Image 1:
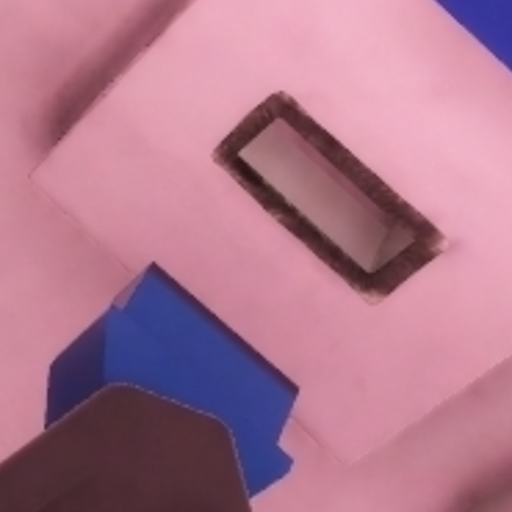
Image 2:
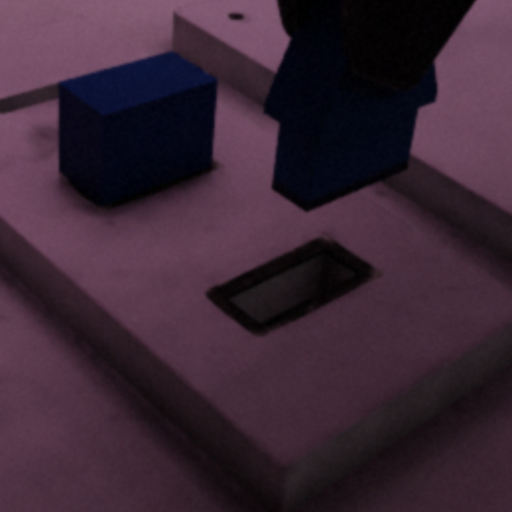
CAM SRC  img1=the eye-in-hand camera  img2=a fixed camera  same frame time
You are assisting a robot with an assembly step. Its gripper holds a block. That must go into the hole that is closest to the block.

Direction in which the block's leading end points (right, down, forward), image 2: [-0.14, 0.87, 0.47]
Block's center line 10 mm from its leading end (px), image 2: (352, 109)
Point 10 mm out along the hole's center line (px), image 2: (301, 226)
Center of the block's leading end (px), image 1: (206, 342)
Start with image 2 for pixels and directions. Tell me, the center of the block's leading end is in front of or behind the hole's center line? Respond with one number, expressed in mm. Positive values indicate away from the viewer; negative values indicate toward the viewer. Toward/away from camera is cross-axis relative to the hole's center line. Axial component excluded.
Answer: -6
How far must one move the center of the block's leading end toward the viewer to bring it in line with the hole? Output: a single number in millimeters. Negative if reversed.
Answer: -6
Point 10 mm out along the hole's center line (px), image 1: (299, 246)
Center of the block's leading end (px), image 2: (341, 178)
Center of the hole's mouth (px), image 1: (324, 198)
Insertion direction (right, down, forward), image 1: [0.40, -0.45, 0.80]
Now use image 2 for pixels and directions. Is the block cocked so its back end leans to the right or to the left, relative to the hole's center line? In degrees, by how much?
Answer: Right, 1 degree
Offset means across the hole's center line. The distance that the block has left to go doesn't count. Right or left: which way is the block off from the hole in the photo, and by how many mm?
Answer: Right, 4 mm
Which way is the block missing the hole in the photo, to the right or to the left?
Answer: It's missing it to the right.
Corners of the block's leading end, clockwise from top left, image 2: (271, 188), (372, 148), (407, 169), (306, 212)
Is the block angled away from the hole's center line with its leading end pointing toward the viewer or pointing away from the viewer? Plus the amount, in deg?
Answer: Toward, 1 degree
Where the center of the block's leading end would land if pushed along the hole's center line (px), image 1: (270, 228)
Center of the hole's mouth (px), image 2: (294, 284)
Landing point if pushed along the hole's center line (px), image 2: (322, 314)
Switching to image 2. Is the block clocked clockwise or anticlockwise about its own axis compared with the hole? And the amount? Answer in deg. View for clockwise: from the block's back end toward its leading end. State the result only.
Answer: Anticlockwise, 1 degree
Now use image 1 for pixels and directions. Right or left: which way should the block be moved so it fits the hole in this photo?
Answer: right
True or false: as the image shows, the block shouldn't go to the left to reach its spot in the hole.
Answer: True
